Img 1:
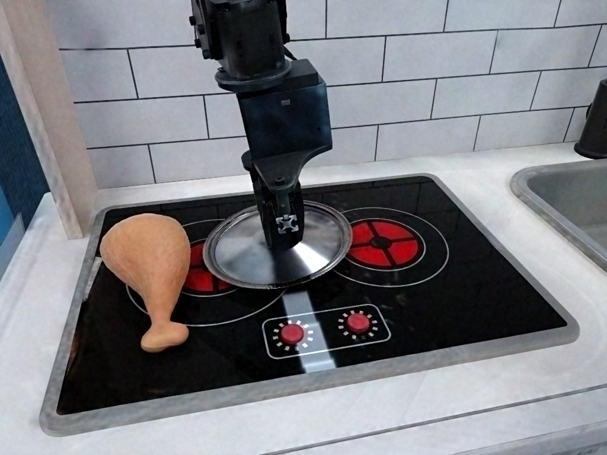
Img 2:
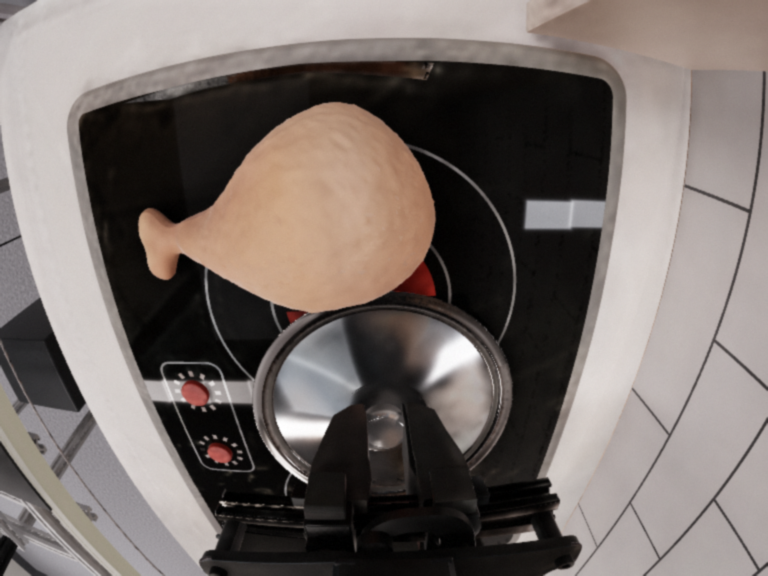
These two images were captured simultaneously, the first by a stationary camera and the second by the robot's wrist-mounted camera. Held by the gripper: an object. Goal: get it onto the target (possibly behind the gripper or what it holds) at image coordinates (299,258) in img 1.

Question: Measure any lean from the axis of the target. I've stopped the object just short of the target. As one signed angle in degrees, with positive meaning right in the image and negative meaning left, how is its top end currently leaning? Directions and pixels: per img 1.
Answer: -6.1°

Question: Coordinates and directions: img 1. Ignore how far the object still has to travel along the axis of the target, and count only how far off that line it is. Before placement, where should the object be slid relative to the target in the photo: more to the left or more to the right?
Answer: It should be slid more to the right.

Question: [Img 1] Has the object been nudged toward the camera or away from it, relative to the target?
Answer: Away from it

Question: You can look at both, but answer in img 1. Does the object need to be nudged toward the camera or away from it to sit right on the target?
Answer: Toward it

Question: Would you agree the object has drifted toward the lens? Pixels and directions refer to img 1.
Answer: No
